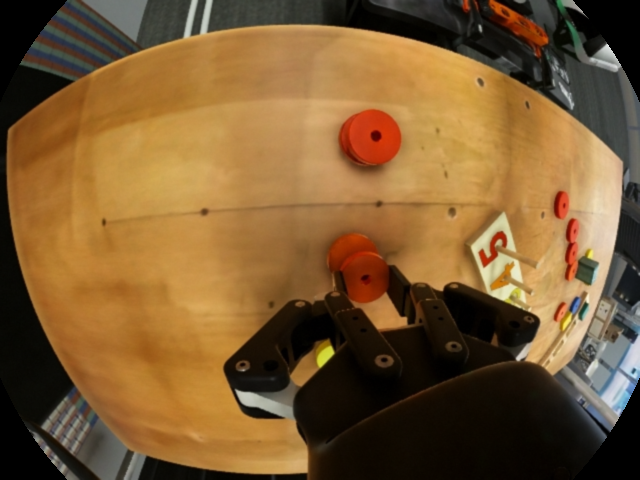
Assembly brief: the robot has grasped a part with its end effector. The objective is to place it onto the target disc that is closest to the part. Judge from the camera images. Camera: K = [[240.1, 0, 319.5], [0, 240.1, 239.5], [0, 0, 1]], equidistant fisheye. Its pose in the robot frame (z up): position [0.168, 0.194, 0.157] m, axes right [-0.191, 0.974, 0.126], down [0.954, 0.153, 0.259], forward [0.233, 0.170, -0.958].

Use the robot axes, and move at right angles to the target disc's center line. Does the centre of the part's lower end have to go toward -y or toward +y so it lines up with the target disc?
-y
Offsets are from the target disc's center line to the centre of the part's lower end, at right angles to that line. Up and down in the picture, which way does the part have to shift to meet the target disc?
Up
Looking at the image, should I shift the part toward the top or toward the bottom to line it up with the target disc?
Shift it toward the top of the image.
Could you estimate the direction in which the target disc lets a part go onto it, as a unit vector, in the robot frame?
[0.00, 0.00, -1.00]
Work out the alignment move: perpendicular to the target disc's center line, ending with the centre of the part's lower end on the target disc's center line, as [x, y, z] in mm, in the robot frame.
[-8.2, -7.7, 0.0]
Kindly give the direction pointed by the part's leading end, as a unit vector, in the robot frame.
[0.04, 0.12, -0.99]
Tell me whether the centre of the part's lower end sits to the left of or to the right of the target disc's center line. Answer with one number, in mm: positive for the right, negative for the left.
+6
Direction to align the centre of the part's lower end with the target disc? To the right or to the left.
Left
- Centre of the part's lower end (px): (363, 275)
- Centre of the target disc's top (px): (354, 261)
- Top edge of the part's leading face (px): (364, 251)
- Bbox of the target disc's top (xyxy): [328, 235, 379, 284]
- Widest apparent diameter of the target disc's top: 52 px
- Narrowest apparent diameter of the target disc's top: 47 px
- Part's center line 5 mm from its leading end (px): (365, 277)
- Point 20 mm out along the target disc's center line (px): (362, 271)
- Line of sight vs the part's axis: 23 deg
